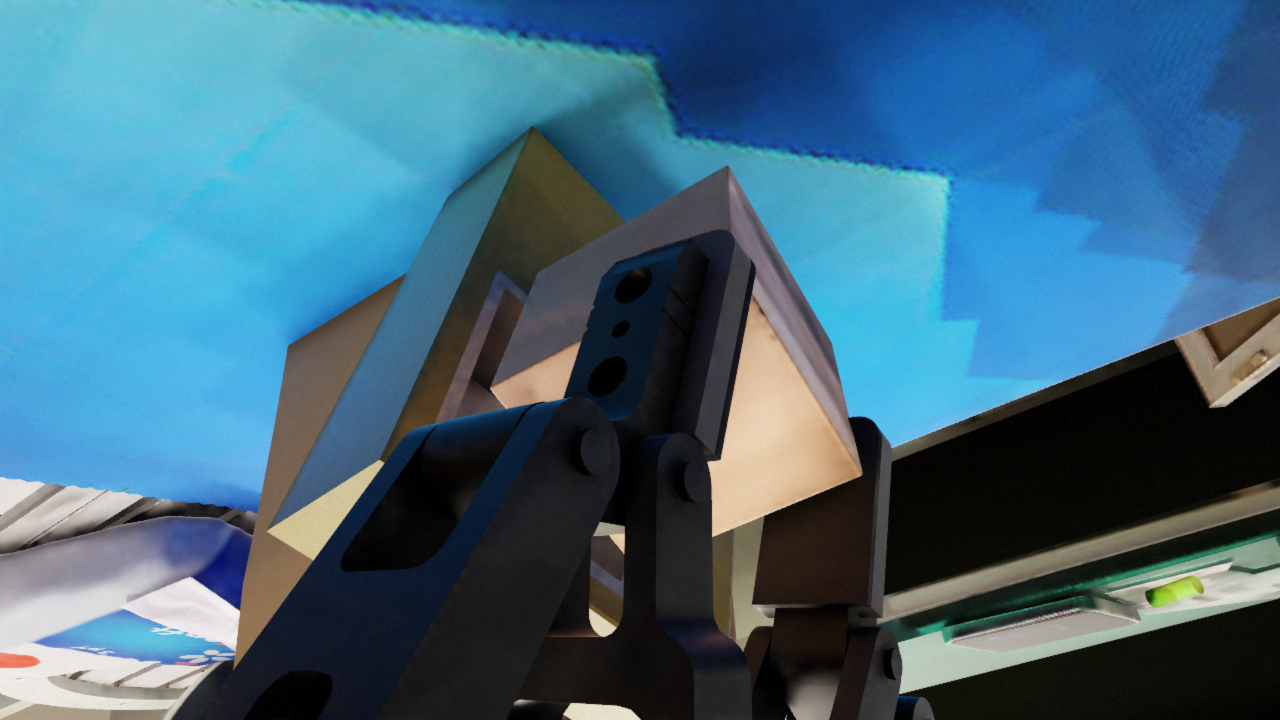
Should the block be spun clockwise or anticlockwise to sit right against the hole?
anticlockwise
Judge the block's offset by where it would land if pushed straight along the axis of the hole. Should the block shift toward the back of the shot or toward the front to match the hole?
Toward the back
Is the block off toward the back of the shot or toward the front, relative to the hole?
Toward the front
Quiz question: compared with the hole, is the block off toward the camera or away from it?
Toward it
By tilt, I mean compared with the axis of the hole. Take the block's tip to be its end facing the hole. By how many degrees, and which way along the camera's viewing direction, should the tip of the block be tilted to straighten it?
11.6° away from the camera
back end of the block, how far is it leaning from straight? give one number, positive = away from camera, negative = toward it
+11.6°
